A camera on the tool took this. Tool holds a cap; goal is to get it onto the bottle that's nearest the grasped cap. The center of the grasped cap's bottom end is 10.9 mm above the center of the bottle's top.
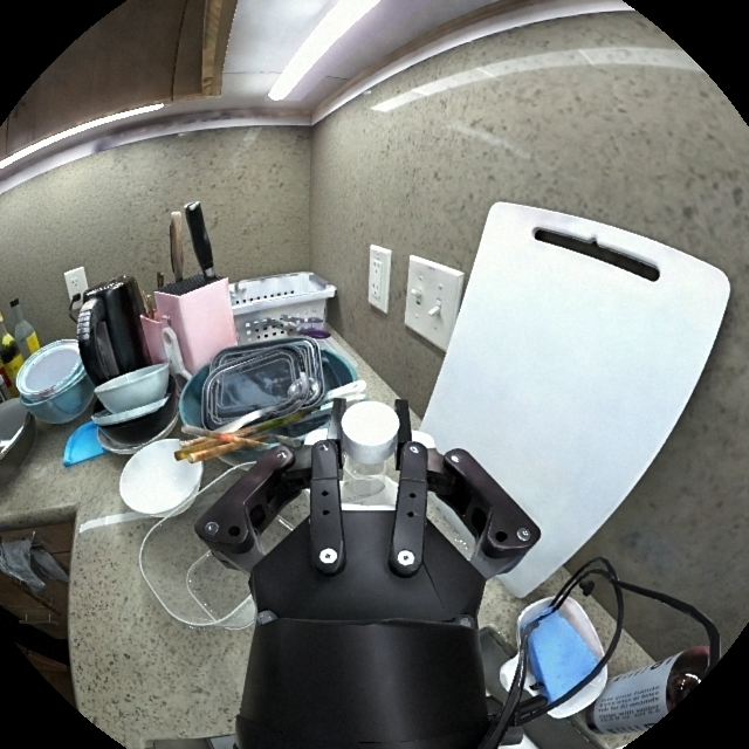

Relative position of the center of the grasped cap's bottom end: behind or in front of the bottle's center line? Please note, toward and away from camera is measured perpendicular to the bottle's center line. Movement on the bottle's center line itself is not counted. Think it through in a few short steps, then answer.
Bottom at (369,440), bottle at (365,463)
Gap along the axis ≈ 10.9 mm
Pushed straight on, it lands at (369,454)
Its miss has a component of 9.8 px away from the viewer
Scale that way ≈ 1.29 px/mm
Offset = 9.8 / 1.29 = 7.6 mm
Final answer: Behind
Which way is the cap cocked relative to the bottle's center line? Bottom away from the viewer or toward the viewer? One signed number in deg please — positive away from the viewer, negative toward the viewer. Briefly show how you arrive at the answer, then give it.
If it were straight, the cap would be seen about 45° from end-on
It's seen about 35° from end-on
Its back end leans 45 - 35 = 10° toward the viewer, so its bottom points away from the viewer
Final answer: 10
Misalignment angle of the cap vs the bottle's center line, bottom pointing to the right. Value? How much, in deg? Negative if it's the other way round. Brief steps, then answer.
Bottom at (369,440)
10 mm back along its center line: (370,429)
If it were straight, that would be at (370,427)
The difference has a component of 0.2 px to the left
At about 1.88 px/mm, that's 0.2 / 1.88 = 0.1 mm
Its back end leans asin(0.1 / 10) = 1° that way, so its bottom points to the right
Final answer: 1
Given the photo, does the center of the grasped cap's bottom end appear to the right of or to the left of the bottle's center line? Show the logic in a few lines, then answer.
Bottom at (369,440), bottle at (365,463)
Gap along the axis ≈ 10.9 mm
Pushed straight on, it lands at (369,454)
Its miss has a component of 3.3 px to the right
Scale that way ≈ 1.76 px/mm
Offset = 3.3 / 1.76 = 1.9 mm
Final answer: Right
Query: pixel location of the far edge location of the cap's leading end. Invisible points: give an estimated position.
(370,419)
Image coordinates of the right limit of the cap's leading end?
(397,441)
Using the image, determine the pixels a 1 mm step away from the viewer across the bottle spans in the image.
1.3
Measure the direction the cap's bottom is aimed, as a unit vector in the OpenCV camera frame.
[-0.03, 0.74, 0.67]
